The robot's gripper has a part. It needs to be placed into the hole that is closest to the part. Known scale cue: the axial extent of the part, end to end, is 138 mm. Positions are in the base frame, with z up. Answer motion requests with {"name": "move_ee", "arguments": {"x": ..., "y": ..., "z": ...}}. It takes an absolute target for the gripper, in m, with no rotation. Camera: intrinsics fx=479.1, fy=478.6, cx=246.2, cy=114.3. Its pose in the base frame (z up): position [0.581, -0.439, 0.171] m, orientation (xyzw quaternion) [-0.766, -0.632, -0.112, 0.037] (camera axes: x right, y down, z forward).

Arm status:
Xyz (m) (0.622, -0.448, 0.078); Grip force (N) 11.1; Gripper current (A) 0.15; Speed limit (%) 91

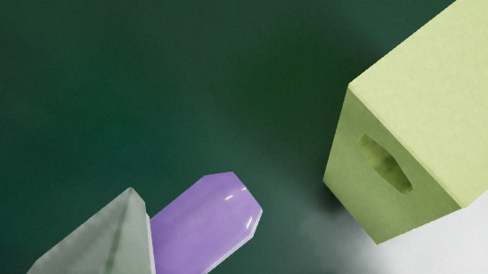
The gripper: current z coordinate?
0.078
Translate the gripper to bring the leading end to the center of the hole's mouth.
{"name": "move_ee", "arguments": {"x": 0.623, "y": -0.416, "z": 0.077}}
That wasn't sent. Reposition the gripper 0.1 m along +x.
{"name": "move_ee", "arguments": {"x": 0.722, "y": -0.448, "z": 0.078}}
